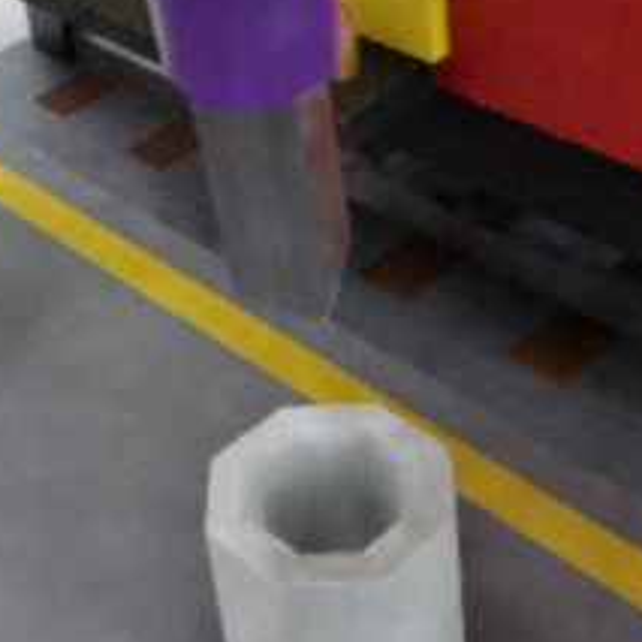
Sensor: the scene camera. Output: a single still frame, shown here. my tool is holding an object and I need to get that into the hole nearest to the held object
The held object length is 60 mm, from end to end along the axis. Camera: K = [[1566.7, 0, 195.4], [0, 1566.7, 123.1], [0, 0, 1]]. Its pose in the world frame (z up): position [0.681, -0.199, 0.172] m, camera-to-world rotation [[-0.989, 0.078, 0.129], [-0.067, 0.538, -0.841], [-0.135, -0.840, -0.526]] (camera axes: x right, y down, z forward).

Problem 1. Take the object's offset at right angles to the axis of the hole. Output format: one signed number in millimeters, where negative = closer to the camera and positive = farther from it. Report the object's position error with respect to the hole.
-2.2
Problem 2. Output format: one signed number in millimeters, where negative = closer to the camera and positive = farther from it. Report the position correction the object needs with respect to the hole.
2.2
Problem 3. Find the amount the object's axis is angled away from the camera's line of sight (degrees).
45
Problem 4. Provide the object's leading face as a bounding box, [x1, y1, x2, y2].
[248, 262, 347, 328]
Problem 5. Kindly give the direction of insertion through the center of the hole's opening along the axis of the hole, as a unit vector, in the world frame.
[0.00, 0.00, -1.00]
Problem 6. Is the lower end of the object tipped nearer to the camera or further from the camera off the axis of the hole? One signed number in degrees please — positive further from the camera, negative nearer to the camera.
7
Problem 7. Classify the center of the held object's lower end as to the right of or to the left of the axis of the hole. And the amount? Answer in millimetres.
0.5 mm left
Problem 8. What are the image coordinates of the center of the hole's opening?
(328, 486)
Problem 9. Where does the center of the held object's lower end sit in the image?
(298, 294)
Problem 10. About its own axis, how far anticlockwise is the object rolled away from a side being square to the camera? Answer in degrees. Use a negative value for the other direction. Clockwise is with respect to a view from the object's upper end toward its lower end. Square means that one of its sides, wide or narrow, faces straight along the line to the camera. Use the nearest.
-20
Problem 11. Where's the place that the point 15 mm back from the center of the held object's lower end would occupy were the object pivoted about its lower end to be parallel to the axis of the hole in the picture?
(278, 139)
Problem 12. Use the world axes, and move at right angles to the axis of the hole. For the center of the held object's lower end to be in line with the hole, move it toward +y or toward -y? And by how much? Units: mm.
2.2 mm -y
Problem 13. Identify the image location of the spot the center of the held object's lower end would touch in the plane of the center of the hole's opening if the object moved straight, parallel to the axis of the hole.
(325, 505)
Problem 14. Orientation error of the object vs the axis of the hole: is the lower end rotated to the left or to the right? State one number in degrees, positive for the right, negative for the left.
2
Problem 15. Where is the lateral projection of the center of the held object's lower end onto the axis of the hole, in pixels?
(302, 277)
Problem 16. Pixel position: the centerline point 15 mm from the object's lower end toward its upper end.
(272, 154)
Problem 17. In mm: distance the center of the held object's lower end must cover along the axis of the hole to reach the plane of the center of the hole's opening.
24.0 mm
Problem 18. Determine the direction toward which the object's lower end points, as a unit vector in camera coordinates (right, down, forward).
[0.17, 0.77, 0.62]
